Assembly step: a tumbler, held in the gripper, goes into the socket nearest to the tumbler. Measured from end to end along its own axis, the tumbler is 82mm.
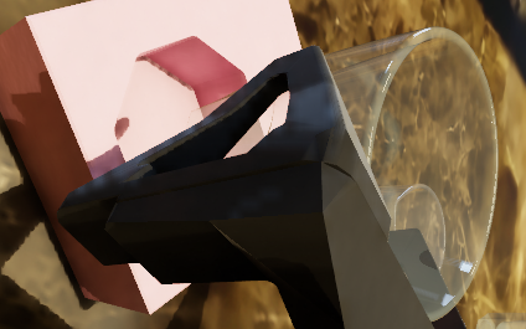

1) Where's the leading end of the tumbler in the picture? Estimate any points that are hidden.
(231, 172)

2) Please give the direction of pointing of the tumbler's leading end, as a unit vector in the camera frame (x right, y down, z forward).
[-0.65, -0.07, 0.76]

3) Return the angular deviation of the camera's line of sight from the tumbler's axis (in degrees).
45.2

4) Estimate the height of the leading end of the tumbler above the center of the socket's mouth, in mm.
2.8

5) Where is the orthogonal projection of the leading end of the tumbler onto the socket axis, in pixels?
(203, 134)

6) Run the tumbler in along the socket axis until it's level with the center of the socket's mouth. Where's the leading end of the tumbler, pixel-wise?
(226, 173)

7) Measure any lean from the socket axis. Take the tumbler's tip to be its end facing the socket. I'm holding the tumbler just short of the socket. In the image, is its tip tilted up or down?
Up

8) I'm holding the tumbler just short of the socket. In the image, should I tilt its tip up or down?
Down

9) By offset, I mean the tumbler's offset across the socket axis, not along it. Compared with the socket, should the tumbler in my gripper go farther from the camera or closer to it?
It should go closer to the camera.

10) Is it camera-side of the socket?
No.

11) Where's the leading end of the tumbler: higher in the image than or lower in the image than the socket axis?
lower

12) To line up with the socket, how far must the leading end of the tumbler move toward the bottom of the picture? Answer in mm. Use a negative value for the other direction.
-15.8
